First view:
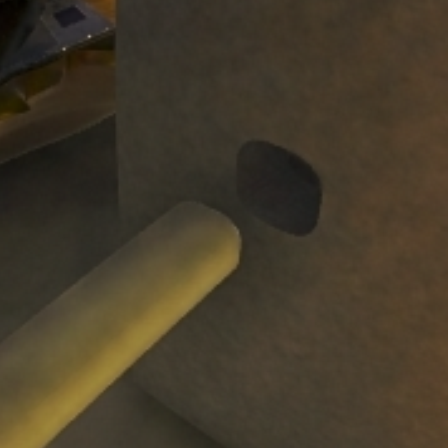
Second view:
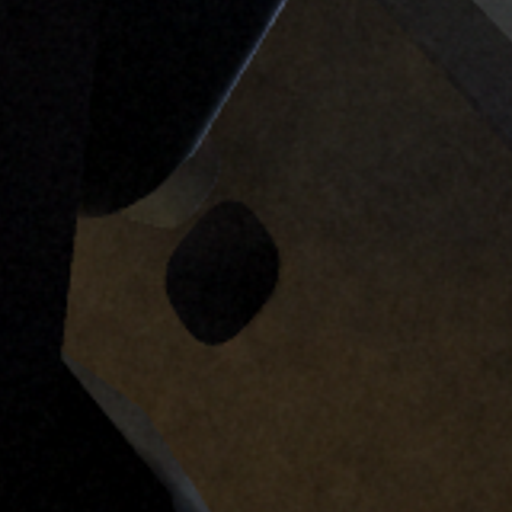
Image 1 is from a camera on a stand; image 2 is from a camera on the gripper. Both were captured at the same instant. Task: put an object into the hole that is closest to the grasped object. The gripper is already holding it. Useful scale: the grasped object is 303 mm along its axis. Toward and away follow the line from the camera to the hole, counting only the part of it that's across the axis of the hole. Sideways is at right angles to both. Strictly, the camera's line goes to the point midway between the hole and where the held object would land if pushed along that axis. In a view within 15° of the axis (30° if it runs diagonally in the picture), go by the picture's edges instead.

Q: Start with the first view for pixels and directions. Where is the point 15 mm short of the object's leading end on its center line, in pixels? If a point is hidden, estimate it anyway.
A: [136, 295]
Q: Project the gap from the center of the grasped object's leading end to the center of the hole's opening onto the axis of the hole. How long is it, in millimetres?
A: 6 mm
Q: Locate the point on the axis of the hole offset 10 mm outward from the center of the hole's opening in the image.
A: [227, 221]
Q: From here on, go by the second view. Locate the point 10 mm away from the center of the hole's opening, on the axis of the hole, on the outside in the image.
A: [157, 252]
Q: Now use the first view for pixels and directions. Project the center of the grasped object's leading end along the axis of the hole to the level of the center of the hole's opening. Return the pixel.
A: [239, 212]
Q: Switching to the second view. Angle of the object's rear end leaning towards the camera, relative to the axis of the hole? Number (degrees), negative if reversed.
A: -4.7
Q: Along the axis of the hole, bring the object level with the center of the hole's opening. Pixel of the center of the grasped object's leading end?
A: [221, 187]
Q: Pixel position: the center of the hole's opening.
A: [220, 272]
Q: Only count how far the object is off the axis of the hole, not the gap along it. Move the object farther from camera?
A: No
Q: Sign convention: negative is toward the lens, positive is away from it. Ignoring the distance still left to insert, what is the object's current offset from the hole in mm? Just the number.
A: 3
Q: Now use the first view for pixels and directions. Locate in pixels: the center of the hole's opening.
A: [276, 188]
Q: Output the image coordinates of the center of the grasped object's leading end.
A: [212, 231]
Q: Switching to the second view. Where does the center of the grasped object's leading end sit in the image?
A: [184, 175]
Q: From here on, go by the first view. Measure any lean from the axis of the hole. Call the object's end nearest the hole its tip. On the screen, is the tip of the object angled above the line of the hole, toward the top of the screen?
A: Yes
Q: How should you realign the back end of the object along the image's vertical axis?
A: Tilt it up
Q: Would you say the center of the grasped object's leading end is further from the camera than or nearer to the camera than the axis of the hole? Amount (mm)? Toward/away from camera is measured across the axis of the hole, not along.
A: 9 mm further
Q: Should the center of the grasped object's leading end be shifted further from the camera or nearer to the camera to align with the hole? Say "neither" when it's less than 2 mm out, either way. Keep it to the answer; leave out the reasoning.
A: nearer
